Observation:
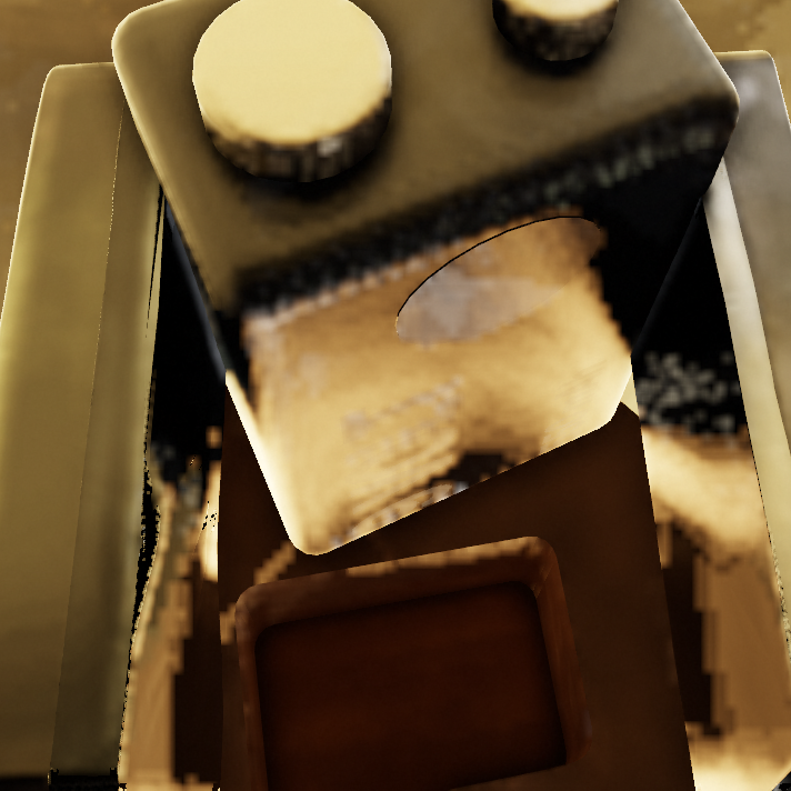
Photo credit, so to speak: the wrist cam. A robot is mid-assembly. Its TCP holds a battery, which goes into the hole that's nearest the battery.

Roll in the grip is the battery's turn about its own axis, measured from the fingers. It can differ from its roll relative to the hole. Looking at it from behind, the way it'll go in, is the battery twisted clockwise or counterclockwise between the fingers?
counterclockwise

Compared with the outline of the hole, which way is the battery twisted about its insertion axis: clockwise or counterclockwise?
It's twisted counterclockwise.

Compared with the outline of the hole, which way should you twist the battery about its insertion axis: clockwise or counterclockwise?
Twist it clockwise.

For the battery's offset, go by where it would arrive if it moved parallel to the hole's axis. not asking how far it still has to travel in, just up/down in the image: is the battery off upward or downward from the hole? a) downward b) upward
b

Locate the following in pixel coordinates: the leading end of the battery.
(420, 395)

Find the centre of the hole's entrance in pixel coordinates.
(412, 672)

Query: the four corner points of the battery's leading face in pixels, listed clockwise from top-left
(220, 367), (523, 244), (619, 423), (303, 568)

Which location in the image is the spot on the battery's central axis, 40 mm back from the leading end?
(427, 112)

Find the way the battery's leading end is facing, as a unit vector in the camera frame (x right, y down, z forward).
[-0.08, 0.46, 0.88]

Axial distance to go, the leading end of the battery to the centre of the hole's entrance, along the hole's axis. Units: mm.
Hard to tell when looking along the axis: roughly 13 to 26 mm. A side view would settle it.

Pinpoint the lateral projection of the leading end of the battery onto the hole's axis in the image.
(416, 630)

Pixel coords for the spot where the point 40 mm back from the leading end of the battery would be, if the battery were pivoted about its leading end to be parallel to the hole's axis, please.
(437, 114)

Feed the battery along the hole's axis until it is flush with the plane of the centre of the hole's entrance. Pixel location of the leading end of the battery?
(416, 468)
